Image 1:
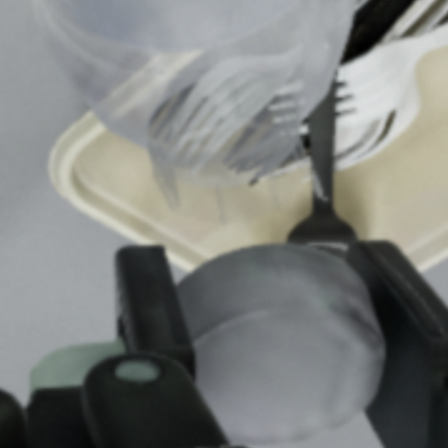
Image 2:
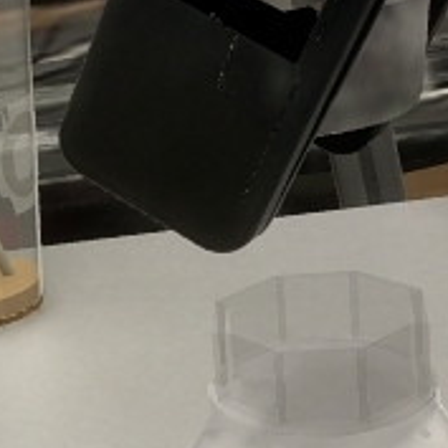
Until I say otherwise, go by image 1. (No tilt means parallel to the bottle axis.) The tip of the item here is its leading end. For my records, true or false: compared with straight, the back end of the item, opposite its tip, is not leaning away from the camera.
True
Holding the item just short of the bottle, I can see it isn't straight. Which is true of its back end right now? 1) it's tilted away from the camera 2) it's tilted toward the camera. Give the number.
2
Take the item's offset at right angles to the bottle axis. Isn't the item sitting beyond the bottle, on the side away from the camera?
Yes
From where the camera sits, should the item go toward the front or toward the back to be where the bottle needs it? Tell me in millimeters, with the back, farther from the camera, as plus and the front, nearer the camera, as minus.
-3.2 mm
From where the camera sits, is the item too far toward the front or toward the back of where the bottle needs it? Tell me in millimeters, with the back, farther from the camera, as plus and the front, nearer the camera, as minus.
+3.2 mm
